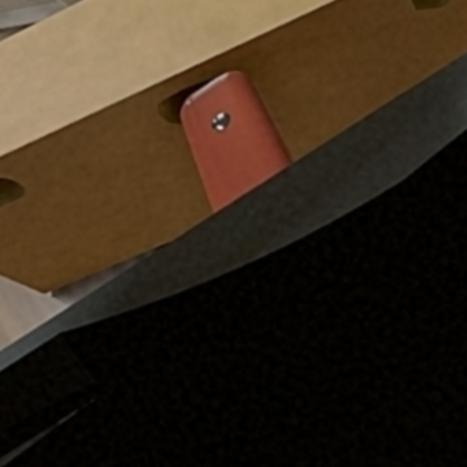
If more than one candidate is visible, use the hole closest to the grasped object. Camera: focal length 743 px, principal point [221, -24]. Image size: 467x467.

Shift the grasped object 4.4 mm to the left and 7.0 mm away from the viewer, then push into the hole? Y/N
No. Tilt the grasped object's rear end 6° to the left and 14° away from the viewer, pivoting on its leading end. Then make that move, and guide it straight in.

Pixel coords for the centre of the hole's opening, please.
[196, 101]

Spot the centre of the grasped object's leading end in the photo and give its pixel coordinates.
[215, 92]

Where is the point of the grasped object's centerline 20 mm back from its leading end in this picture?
[243, 159]

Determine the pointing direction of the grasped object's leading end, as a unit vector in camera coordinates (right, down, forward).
[-0.28, -0.50, 0.82]

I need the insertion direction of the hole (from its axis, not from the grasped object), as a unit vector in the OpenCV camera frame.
[-0.20, -0.71, 0.68]

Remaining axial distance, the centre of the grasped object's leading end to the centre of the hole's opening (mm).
3.7 mm

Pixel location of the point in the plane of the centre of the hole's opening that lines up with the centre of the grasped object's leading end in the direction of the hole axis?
[212, 78]

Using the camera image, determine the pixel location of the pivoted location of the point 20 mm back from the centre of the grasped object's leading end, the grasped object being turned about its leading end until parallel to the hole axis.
[235, 176]
